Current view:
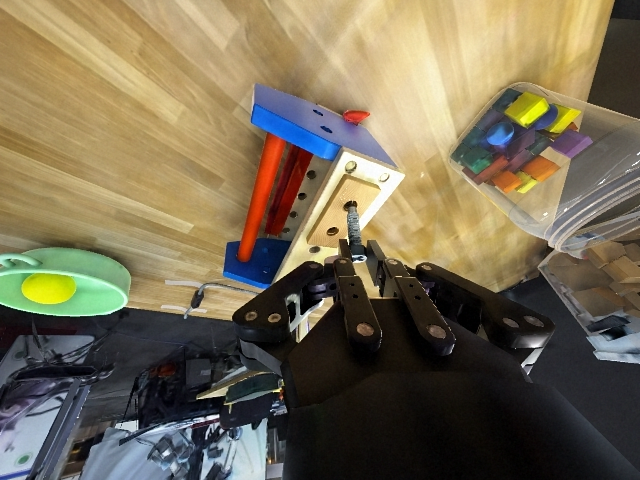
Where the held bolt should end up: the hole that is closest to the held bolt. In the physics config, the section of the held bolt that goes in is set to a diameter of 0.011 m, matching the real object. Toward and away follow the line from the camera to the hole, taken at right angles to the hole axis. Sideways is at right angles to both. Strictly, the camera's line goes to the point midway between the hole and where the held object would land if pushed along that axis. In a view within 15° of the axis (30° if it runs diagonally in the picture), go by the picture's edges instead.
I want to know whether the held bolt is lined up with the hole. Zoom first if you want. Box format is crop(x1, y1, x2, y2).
crop(310, 160, 410, 260)
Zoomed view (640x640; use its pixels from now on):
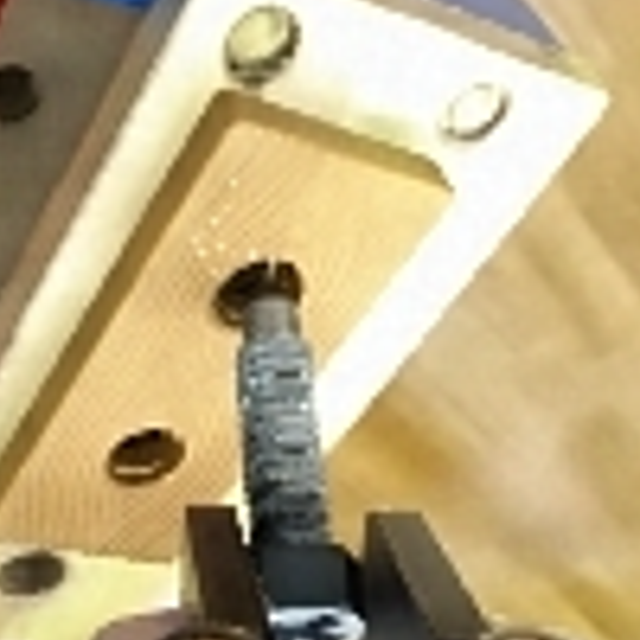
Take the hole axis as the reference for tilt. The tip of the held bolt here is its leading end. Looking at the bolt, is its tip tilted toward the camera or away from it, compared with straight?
toward
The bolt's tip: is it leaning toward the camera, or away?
toward
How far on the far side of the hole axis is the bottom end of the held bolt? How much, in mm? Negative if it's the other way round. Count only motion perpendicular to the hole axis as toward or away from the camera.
0
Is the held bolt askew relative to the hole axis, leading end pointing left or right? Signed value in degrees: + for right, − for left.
16
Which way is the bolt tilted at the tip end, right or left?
Right
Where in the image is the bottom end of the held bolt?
(269, 310)
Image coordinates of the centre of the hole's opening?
(259, 296)
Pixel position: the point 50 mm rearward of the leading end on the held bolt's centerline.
(297, 628)
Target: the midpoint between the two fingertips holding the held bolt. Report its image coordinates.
(296, 575)
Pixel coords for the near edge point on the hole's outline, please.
(245, 265)
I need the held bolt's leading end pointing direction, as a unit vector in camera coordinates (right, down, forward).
[-0.01, -0.91, 0.42]
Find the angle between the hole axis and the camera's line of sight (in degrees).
45 degrees
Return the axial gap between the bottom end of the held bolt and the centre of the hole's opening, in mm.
3 mm
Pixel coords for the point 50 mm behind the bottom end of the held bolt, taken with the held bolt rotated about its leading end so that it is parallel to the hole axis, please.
(388, 574)
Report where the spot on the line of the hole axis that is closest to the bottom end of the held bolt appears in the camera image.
(265, 309)
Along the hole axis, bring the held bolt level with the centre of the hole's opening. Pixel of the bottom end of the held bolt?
(263, 296)
